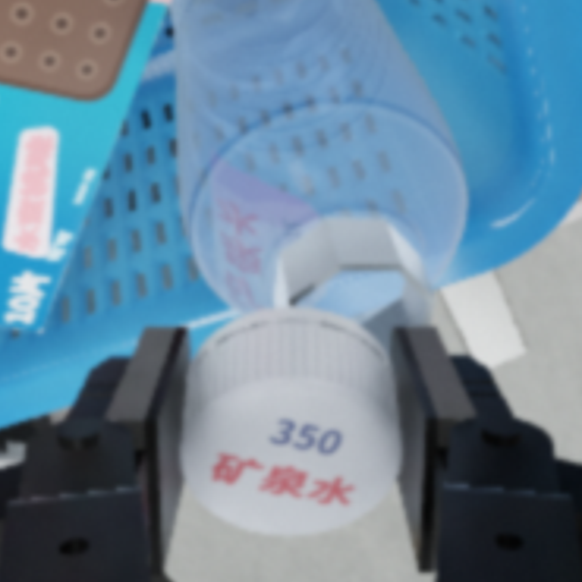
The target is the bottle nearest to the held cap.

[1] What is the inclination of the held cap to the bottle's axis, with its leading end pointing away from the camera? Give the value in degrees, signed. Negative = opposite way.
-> +3

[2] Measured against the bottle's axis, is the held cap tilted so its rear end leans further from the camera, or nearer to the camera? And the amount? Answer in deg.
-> Nearer, 3°

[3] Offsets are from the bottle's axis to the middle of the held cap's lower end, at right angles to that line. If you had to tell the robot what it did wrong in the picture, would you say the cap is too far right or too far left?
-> I'd say it's too far left.

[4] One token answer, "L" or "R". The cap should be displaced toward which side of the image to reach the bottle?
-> R

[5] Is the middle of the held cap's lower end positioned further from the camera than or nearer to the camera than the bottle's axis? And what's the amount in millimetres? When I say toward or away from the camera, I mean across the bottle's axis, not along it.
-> Nearer, 2.4 mm

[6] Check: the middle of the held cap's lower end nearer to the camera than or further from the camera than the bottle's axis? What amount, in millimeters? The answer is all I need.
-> Nearer, 2.4 mm

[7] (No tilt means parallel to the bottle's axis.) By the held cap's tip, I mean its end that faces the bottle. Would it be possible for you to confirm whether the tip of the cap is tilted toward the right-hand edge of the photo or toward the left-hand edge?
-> It is tilted toward the right-hand edge.

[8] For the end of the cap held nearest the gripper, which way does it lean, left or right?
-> left
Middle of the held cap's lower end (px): (290, 386)
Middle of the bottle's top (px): (359, 323)
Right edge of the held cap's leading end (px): (393, 370)
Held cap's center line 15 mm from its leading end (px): (291, 457)
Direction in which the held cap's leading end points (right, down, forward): [-0.04, -0.57, 0.82]
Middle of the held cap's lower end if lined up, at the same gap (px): (375, 376)
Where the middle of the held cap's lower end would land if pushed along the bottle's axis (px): (280, 331)
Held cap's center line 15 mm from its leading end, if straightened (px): (304, 458)
